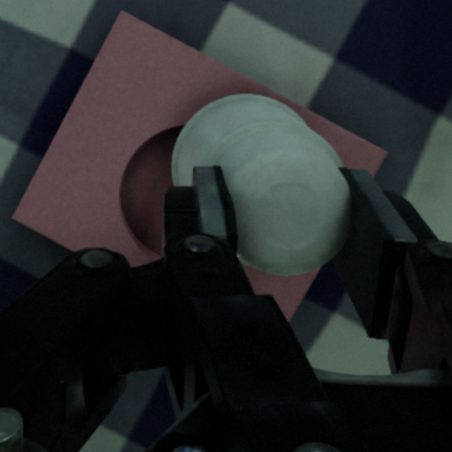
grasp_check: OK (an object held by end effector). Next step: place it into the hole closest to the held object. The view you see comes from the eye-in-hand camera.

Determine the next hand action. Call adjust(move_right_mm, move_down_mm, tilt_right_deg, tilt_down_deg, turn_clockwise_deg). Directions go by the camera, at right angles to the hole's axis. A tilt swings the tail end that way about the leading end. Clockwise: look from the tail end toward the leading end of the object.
adjust(-15.5, 10.6, 0, -2, 0)

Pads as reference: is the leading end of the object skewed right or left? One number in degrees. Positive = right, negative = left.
0
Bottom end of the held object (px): [244, 166]
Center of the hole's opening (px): [192, 198]
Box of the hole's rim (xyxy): [119, 124, 267, 270]
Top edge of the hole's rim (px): [193, 124]
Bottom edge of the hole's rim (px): [192, 270]
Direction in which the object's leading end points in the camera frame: [0.07, -0.12, 0.99]
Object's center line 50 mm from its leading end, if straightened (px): [273, 189]
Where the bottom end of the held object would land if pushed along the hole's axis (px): [242, 165]
